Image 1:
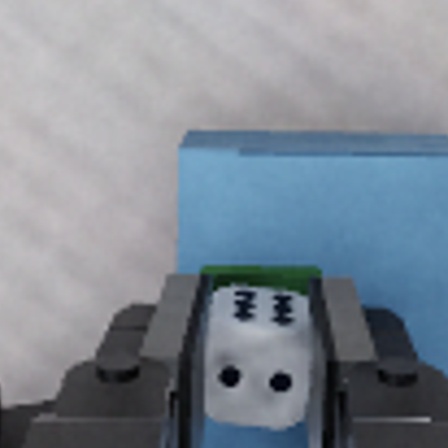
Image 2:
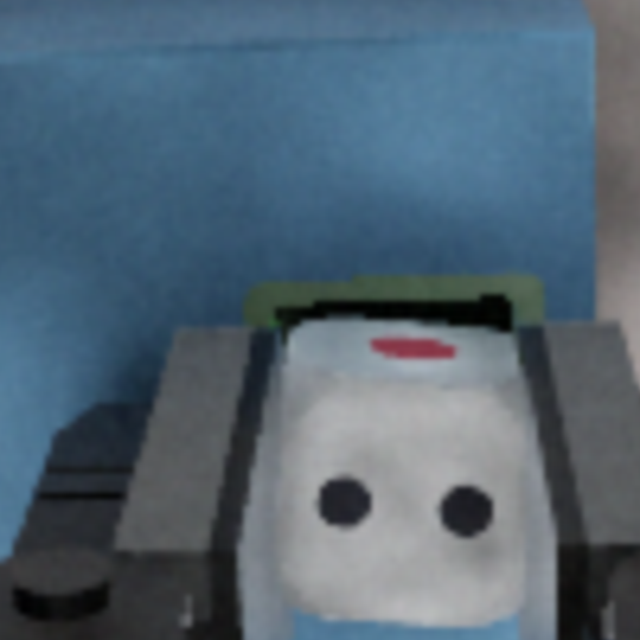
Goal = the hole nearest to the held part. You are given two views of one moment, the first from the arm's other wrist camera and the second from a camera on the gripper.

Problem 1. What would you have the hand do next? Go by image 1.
Tilt the held part's back end 6° nearer to the camera, pivoting on its leading end. Twist it 7° anticlockwise, as seen from its back end. Then push it straight in.
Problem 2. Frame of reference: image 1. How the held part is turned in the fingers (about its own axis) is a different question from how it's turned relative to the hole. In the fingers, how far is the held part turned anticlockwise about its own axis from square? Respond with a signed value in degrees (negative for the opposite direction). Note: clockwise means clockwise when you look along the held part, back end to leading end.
-6
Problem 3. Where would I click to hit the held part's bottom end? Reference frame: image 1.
(258, 332)
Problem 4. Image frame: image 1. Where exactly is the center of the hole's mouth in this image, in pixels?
(259, 325)
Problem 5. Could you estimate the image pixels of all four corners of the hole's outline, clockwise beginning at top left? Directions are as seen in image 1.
(208, 275), (312, 276), (310, 375), (207, 374)
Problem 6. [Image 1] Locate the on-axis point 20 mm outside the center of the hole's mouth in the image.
(256, 374)
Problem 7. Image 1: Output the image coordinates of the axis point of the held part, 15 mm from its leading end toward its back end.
(255, 378)
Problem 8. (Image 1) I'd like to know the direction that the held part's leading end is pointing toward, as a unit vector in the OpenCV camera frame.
[-0.04, -0.22, 0.98]
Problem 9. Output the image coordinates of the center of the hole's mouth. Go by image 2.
(399, 416)
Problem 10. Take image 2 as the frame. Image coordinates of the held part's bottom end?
(401, 434)
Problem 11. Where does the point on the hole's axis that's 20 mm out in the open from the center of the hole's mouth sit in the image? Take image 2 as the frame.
(404, 540)
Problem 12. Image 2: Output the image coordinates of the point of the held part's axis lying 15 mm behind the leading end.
(404, 505)
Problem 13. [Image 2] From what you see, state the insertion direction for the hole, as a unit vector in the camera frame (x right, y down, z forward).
[-0.05, -0.36, 0.93]
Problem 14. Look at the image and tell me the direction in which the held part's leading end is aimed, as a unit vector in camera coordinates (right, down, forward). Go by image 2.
[-0.04, -0.27, 0.96]
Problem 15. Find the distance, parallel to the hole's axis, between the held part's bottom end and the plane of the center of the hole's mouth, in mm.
3.2 mm
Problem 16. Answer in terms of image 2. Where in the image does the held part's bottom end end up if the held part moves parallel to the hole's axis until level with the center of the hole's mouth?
(401, 416)
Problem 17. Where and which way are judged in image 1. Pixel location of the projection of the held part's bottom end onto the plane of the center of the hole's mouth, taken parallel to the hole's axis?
(258, 325)
